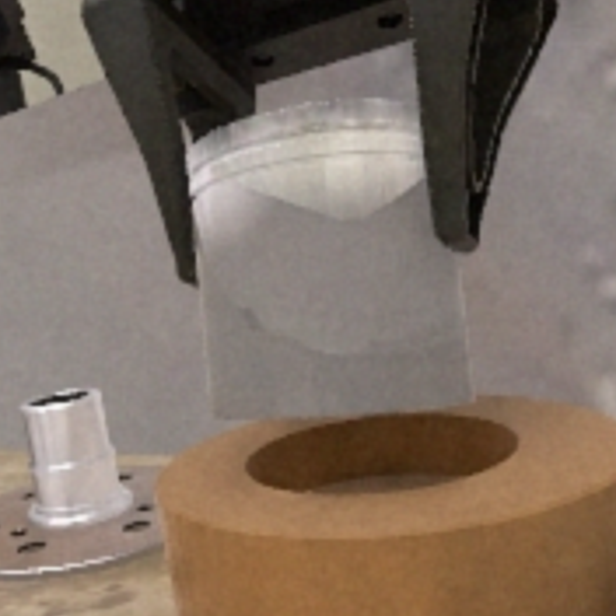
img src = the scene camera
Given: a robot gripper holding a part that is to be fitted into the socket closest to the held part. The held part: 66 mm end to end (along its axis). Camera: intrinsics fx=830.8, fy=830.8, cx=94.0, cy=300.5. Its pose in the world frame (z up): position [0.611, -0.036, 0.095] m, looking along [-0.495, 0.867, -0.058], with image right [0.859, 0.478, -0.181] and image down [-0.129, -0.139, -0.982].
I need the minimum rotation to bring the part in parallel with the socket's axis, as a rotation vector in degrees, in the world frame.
[11, -1, 0]
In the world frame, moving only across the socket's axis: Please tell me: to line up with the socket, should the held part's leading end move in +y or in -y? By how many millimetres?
Can't tell exactly from this view: probably between 7 mm -y and 3 mm +y. A closer look or another angle would help.
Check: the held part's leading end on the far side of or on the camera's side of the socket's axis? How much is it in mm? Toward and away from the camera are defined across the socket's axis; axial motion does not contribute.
Hard to tell from this view: probably between 4 mm to the camera's side and 8 mm to the far side. I'd look again from closer, or from another side.
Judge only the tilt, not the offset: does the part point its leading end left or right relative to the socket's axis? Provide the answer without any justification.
Left
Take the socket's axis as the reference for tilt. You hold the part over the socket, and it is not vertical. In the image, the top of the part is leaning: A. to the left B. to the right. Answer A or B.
B
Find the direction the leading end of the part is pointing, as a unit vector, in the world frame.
[-0.01, -0.20, -0.98]
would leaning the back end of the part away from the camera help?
no
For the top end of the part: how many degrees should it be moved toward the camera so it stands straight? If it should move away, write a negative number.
+11°
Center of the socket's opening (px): [375, 449]
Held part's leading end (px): [338, 409]
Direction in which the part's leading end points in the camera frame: [0.07, 0.99, -0.11]
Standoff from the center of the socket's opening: 10 mm
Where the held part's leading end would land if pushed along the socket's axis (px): [344, 450]
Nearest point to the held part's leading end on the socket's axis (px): [368, 407]
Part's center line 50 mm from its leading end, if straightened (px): [301, 193]
